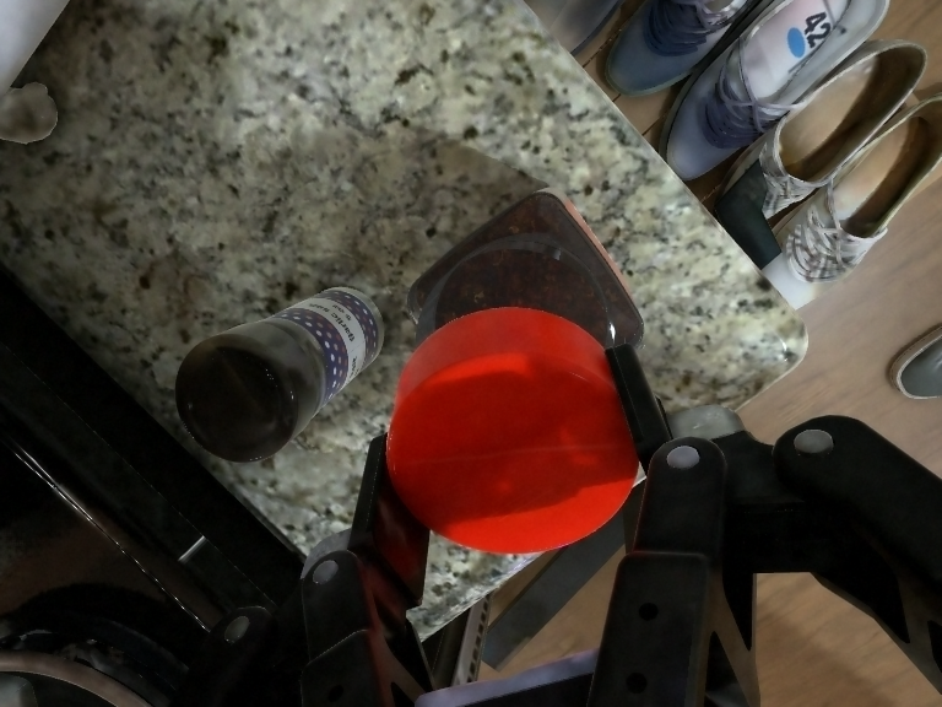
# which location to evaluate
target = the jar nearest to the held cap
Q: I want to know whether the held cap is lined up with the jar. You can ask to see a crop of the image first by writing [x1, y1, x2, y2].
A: [280, 140, 720, 580]
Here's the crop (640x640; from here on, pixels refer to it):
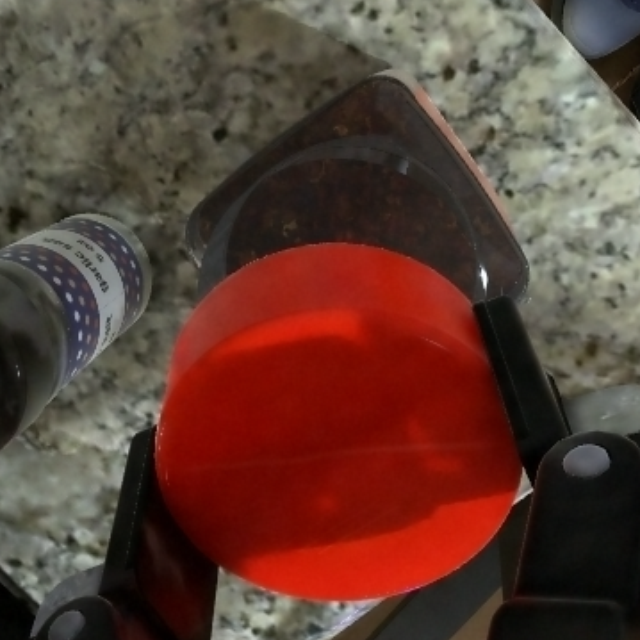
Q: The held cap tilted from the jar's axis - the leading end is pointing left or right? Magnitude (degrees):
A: 10 degrees left
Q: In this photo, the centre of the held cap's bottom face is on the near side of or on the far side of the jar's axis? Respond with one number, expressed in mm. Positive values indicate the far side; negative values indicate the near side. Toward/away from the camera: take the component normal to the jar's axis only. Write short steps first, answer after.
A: Leading end at (333, 389), jar at (337, 304)
Gap along the axis ≈ 8.3 mm
Pushed straight on, it lands at (337, 373)
Its miss has a component of 65.7 px to the far side
Scale that way ≈ 5.39 px/mm
Offset = 65.7 / 5.39 = 12.2 mm
So: +12.2
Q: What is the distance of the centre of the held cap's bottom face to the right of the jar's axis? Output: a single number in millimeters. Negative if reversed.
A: +3.7
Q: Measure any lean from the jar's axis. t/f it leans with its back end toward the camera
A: false
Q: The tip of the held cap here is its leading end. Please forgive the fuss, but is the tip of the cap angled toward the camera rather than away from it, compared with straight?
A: Yes
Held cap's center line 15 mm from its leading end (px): (334, 444)
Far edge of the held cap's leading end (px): (288, 510)
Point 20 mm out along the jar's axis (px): (324, 338)
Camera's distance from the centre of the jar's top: 15.9 cm
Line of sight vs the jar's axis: 16 degrees
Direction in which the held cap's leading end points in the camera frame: [0.03, -0.49, 0.87]
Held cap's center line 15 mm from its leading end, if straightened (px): (323, 423)
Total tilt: 15 degrees
